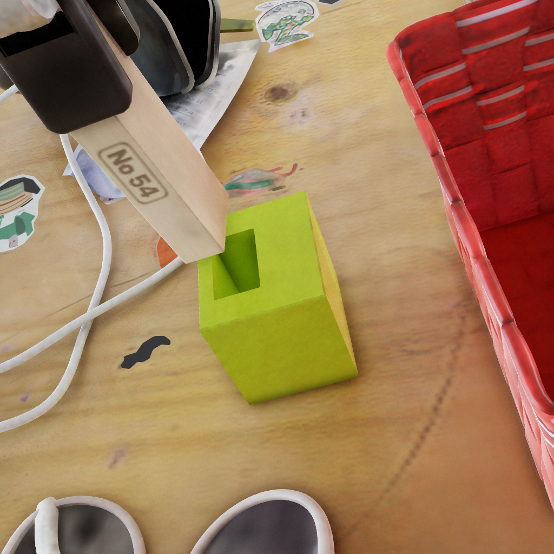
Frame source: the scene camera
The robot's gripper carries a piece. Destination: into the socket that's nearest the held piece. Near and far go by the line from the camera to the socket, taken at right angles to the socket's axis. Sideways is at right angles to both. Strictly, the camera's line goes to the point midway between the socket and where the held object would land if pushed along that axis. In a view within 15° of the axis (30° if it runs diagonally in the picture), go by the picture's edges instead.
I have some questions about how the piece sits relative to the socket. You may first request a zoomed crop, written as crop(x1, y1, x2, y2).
crop(30, 20, 320, 310)
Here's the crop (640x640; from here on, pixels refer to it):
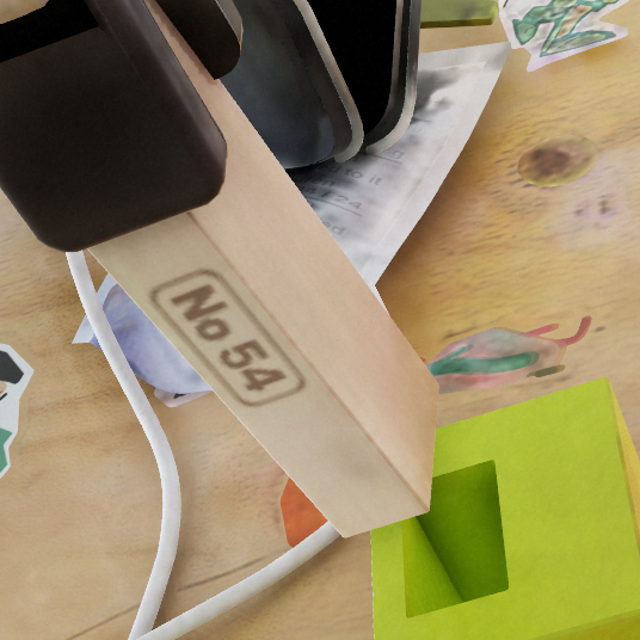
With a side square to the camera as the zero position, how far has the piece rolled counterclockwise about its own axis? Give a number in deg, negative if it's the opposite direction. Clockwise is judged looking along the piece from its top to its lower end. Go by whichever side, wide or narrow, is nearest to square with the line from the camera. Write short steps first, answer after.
Across its lower end, its midline runs from (351, 473) to (435, 446)
Square to the camera, that would run from (355, 490) to (431, 430)
So it's rolled about 31° clockwise
So: -31
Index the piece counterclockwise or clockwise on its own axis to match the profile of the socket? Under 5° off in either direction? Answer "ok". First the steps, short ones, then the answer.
Across its lower end, its midline runs from (351, 473) to (435, 446)
Matched to the socket, that would run from (351, 477) to (435, 442)
So it's rolled about 7° clockwise
So: counterclockwise
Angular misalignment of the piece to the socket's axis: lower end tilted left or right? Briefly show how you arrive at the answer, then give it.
Lower end at (393, 460)
30 mm back along its center line: (276, 313)
If it were straight, that would be at (305, 300)
The difference has a component of 32.0 px left
At about 7.89 px/mm, that's 32.0 / 7.89 = 4.1 mm
Its top leans asin(4.1 / 30) = 8° that way, so its lower end points right
So: right
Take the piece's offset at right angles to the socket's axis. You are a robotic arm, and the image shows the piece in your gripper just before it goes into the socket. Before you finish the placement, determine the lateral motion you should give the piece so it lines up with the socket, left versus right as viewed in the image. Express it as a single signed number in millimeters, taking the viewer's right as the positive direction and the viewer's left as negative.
+2.2 mm
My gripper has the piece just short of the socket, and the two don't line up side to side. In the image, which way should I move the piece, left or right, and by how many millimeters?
Right, 2.2 mm
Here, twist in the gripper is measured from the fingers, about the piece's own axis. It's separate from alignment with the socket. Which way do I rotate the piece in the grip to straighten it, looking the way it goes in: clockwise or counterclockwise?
counterclockwise
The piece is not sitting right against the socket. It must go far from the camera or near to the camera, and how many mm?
Near to the camera, by 6.3 mm.
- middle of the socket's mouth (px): (451, 536)
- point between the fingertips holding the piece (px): (157, 138)
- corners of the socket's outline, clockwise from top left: (399, 487), (494, 458), (509, 589), (406, 619)
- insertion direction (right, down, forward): [0.30, 0.62, 0.72]
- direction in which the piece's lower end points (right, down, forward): [0.42, 0.57, 0.70]
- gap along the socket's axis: 12.5 mm
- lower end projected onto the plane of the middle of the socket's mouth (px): (424, 517)
